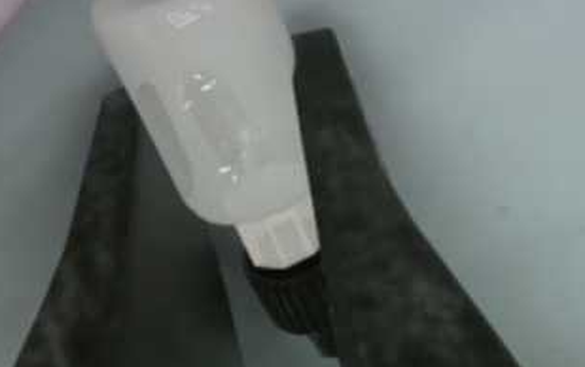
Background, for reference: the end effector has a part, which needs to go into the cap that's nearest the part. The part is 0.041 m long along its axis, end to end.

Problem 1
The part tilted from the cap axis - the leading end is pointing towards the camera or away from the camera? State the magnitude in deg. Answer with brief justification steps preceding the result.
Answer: Leading end at [287, 239]
30 mm back along its center line: [204, 55]
If it were straight, that would be at [204, 63]
The difference has a component of 7.3 px away from the camera
At about 3.91 px/mm, that's 7.3 / 3.91 = 1.9 mm
Its back end leans asin(1.9 / 30) = 4° that way, so its leading end points towards the camera
=> 4 degrees towards

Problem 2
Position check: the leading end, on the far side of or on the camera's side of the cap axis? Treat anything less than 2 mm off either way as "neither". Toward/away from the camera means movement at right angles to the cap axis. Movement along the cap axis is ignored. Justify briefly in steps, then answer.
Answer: Leading end at [287, 239], cap at [290, 245]
Gap along the axis ≈ 6.6 mm
Pushed straight in, it lands at [302, 271]
Its miss has a component of 27.8 px towards the camera
Scale that way ≈ 4.42 px/mm
Offset = 27.8 / 4.42 = 6.3 mm
=> camera's side

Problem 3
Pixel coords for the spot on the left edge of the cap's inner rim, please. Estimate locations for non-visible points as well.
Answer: [249, 265]

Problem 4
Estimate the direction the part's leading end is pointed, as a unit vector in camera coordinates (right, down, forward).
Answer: [0.29, 0.75, 0.59]

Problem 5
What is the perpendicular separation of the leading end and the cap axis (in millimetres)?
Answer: 6.3
